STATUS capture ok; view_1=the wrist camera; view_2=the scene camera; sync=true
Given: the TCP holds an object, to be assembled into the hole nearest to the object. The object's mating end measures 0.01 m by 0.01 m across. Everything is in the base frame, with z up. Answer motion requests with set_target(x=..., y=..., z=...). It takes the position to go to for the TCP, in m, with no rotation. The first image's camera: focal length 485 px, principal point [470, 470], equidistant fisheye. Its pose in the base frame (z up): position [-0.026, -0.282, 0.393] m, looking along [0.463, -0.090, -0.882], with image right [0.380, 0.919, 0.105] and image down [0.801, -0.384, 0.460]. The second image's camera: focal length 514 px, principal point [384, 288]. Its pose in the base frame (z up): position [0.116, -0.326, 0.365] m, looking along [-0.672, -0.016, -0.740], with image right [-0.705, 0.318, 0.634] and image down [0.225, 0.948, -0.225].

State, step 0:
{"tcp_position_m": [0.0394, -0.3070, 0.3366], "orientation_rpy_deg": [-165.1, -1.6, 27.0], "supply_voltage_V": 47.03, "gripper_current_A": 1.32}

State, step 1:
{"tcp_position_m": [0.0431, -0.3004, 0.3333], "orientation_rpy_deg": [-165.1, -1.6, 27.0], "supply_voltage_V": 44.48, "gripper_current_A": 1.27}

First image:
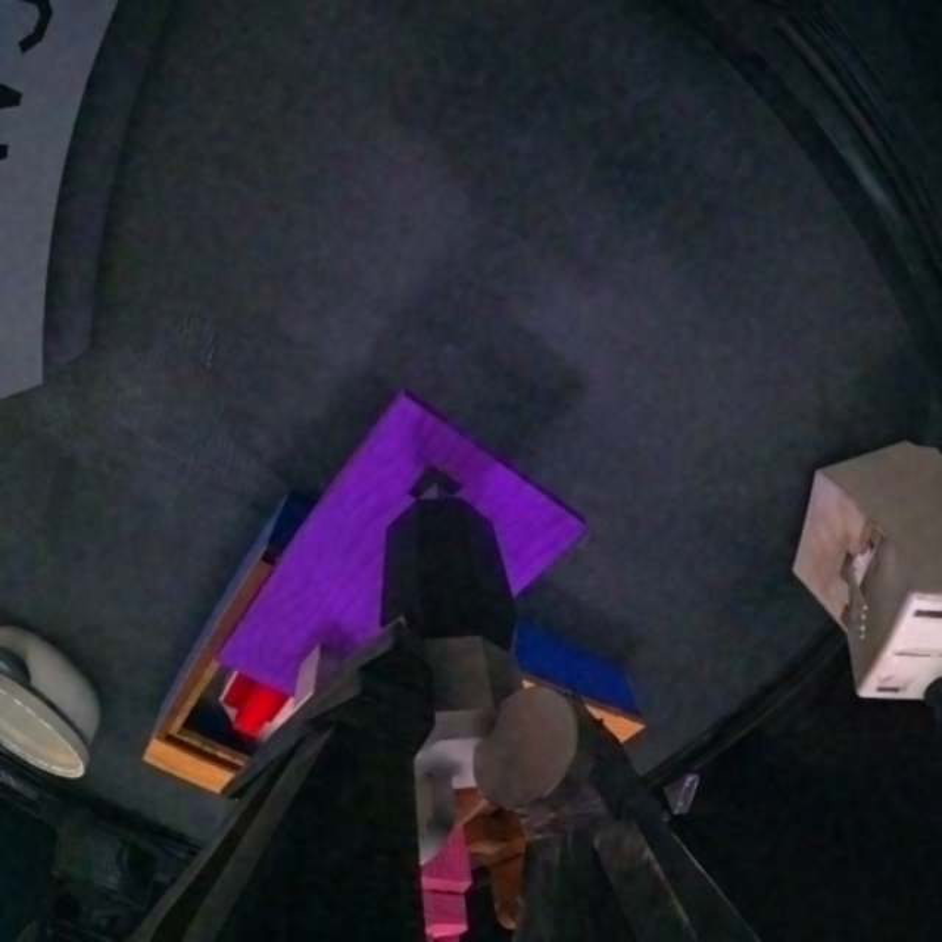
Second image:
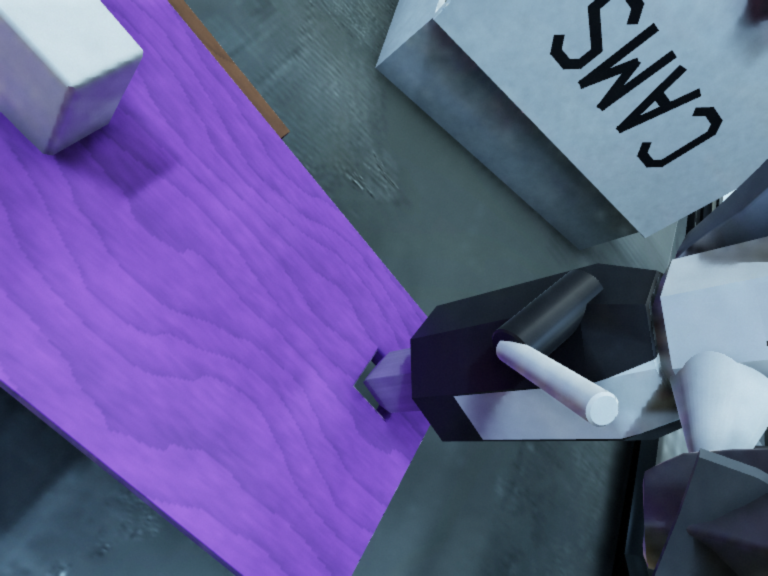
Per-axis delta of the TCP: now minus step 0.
[0.0037, 0.0066, -0.0033]

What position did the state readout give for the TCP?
[0.0431, -0.3004, 0.3333]

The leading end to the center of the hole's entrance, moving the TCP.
set_target(x=0.0413, y=-0.2998, z=0.3322)
